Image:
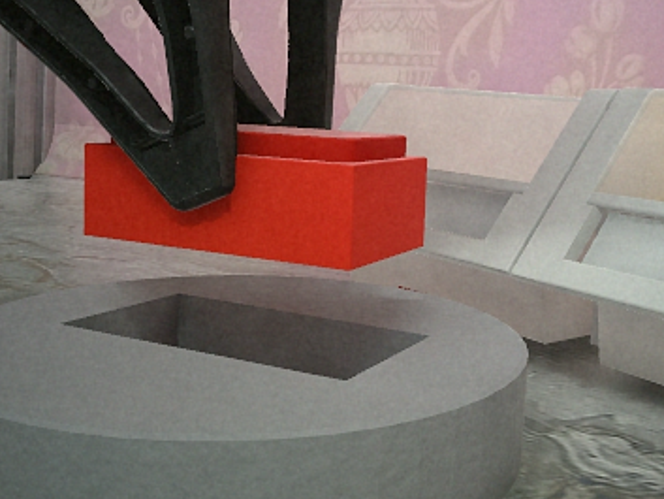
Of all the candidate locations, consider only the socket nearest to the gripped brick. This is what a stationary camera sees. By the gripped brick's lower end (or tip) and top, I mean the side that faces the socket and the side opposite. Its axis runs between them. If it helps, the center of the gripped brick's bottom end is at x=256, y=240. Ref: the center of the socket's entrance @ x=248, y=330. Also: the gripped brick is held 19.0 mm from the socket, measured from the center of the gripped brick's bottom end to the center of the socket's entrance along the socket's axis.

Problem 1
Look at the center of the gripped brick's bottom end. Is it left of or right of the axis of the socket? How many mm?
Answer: Right, 0.7 mm
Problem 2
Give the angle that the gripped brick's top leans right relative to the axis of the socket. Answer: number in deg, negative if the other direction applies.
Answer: -1
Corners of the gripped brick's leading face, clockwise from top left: x=82, y=235, x=185, y=218, x=424, y=246, x=349, y=271
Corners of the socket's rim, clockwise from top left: x=58, y=323, x=179, y=293, x=430, y=335, x=345, y=381
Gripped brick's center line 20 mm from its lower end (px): x=258, y=146
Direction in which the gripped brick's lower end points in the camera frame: [-0.05, 0.99, 0.09]
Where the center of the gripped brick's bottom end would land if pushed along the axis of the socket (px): x=252, y=328
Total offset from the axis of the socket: 1.5 mm
